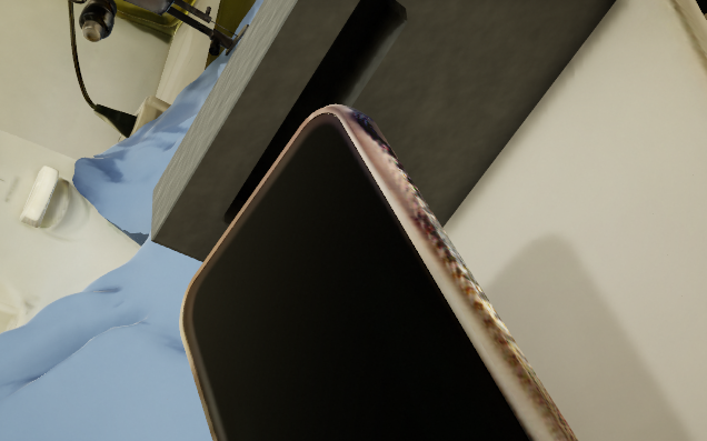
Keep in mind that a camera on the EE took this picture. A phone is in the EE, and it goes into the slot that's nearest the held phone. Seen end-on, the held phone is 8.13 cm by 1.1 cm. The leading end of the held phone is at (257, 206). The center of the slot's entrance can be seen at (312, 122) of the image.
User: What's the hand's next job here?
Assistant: Tilt the phone's back end 5.8 deg left and 16.2 deg closer to the camera, pivoting on its leading end. Move the phone 22.2 mm right and 5.2 mm closer to the camera. Then slide it straight in.
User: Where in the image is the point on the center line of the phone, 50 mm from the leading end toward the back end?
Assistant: (321, 353)
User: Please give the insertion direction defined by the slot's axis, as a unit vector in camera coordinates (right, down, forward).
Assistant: [-0.22, -0.49, 0.84]
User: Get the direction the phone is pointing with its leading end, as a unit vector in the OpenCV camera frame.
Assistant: [-0.37, -0.66, 0.65]
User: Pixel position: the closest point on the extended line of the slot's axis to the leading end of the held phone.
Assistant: (331, 164)
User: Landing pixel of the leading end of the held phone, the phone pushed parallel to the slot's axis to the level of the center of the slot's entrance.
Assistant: (246, 160)
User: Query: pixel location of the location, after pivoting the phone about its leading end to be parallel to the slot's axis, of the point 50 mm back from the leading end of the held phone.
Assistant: (282, 320)
